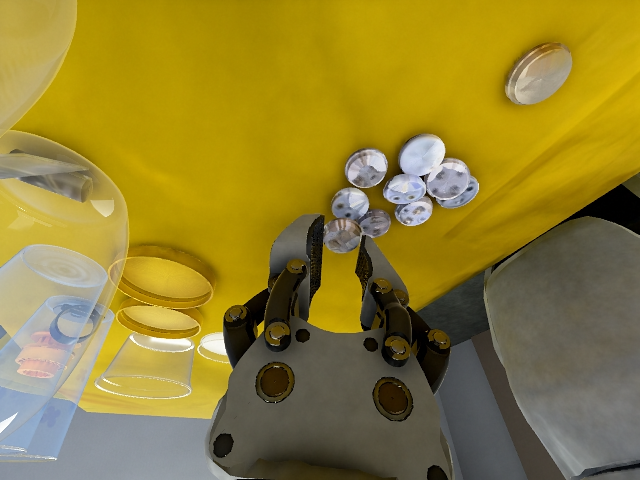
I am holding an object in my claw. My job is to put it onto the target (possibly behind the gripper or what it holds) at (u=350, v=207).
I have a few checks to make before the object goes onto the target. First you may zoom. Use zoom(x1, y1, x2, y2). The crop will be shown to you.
zoom(280, 160, 380, 260)
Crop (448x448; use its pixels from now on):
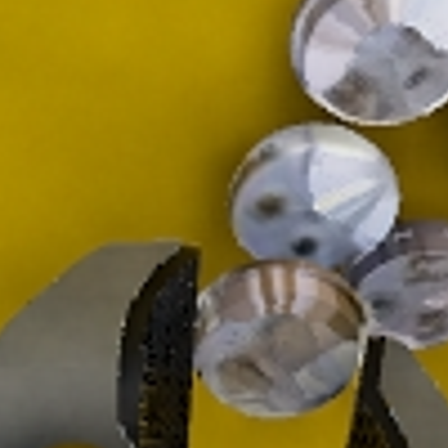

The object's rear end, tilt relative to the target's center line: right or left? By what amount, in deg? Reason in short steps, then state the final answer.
Leading end at [275, 329]
10 mm back along its center line: [280, 373]
If it were straight, that would be at [281, 381]
The difference has a component of 1.0 px right
At about 7.2 px/mm, that's 1.0 / 7.2 = 0.1 mm
Its rear end leans asin(0.1 / 10) = 1° that way, so its leading end points left
Answer: Right, 1°

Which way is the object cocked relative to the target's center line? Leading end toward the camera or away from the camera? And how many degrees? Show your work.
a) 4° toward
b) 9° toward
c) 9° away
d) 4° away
Leading end at [275, 329]
10 mm back along its center line: [280, 373]
If it were straight, that would be at [281, 381]
The difference has a component of 7.2 px toward the camera
At about 4.7 px/mm, that's 7.2 / 4.7 = 1.5 mm
Its rear end leans asin(1.5 / 10) = 9° that way, so its leading end points away from the camera
Answer: c

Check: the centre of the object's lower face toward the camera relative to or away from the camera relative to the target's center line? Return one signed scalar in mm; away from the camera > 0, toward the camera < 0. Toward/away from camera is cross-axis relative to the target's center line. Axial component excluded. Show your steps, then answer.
Leading end at [275, 329], target at [313, 211]
Gap along the axis ≈ 18.0 mm
Pushed straight on, it lands at [267, 245]
Its miss has a component of 27.4 px away from the camera
Scale that way ≈ 4.85 px/mm
Offset = 27.4 / 4.85 = 5.6 mm
Answer: 5.6
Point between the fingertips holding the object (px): [275, 344]
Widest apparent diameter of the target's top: 172 px
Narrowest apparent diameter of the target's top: 128 px
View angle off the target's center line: 41°
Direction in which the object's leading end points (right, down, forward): [-0.01, -0.63, 0.78]
